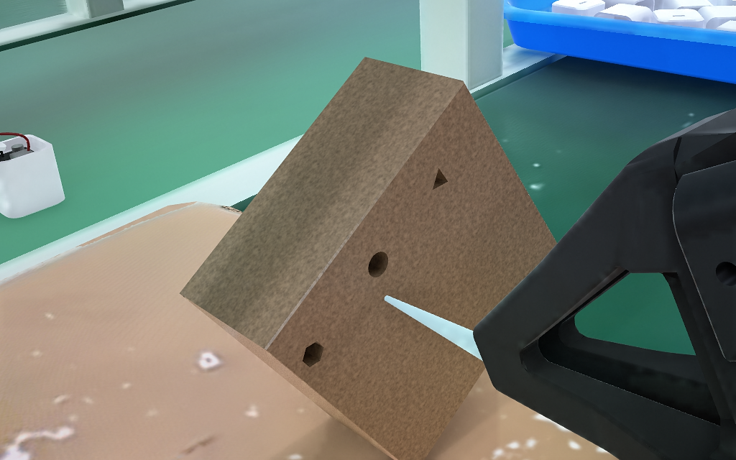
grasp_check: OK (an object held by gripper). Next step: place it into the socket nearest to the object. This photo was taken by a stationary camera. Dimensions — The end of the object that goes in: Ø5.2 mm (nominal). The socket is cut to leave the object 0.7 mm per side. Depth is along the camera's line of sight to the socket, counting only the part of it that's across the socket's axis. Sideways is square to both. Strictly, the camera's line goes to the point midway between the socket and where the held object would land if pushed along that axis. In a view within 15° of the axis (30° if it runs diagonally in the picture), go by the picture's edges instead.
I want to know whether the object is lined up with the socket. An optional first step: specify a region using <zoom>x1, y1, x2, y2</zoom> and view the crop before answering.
<zoom>320, 220, 460, 360</zoom>
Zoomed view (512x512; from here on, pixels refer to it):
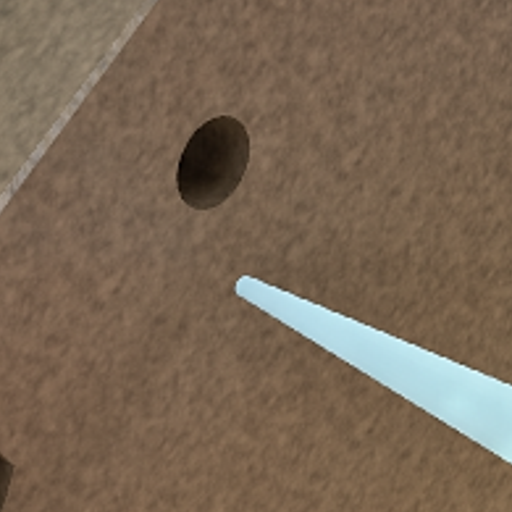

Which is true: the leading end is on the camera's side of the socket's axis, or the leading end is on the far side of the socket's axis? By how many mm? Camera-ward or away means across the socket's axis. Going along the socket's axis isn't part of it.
Far side, 5 mm

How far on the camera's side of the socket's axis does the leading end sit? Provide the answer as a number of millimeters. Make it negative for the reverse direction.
-5

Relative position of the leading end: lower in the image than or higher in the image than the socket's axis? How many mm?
Lower, 6 mm

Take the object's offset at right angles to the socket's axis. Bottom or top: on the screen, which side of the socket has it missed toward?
bottom

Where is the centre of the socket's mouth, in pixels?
(213, 163)

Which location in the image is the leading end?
(243, 285)

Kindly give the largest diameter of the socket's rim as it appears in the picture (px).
100 px

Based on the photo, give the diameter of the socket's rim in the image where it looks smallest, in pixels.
65 px

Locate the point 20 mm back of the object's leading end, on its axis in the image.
(460, 397)

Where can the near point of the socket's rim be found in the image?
(183, 147)

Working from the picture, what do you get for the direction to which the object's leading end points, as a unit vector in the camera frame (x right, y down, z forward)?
[-0.67, -0.30, 0.68]

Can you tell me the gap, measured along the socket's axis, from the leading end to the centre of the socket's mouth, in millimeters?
3 mm

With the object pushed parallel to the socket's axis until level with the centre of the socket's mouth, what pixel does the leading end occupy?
(212, 269)
